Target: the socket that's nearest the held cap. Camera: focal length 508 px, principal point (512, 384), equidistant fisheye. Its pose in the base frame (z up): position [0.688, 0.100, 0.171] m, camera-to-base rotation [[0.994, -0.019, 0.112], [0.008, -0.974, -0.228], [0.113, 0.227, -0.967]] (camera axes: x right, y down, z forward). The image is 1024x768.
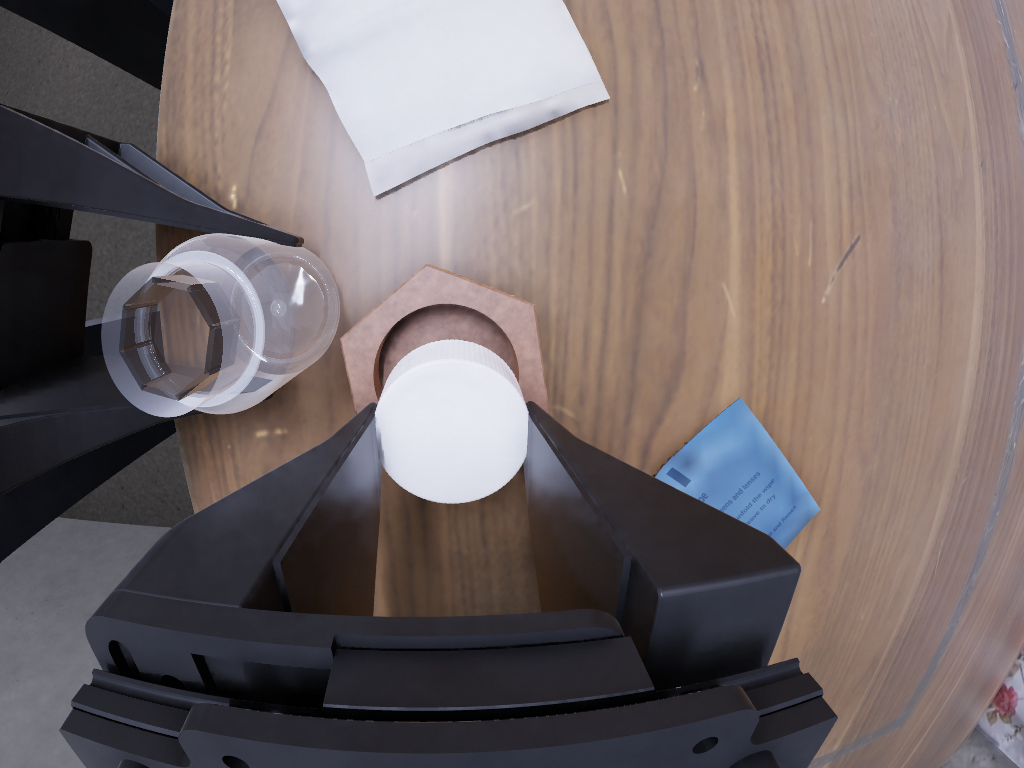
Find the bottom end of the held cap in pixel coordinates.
(452, 408)
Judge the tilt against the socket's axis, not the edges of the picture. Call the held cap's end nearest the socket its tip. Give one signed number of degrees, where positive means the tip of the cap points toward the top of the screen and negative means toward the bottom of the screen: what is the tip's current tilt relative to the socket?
6
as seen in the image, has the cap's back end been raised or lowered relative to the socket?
it's been lowered.
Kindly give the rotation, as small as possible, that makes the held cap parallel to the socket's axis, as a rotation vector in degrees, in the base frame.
[-6, 0, 0]
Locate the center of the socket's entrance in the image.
(446, 377)
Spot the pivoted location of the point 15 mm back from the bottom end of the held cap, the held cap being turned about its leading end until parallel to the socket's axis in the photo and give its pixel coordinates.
(452, 425)
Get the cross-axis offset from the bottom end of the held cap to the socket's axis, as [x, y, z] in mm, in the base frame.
[-1.7, 4.7, 0.0]
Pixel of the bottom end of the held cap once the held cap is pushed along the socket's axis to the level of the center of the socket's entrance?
(452, 393)
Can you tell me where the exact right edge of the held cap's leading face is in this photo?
(522, 406)
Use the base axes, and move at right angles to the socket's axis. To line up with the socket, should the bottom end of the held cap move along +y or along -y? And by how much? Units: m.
+y, 0.0047 m
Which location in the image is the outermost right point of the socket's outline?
(519, 375)
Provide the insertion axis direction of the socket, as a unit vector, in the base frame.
[0.00, 0.00, -1.00]
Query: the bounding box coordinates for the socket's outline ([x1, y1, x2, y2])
[373, 304, 518, 446]
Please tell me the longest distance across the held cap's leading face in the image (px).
140 px
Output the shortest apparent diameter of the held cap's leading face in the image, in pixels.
130 px
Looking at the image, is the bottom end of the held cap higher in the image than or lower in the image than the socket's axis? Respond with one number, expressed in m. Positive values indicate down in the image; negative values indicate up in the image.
0.0047
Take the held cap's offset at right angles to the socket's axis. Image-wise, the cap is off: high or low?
Low
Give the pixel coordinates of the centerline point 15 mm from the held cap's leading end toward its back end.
(451, 431)
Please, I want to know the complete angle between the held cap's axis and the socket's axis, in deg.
6 degrees
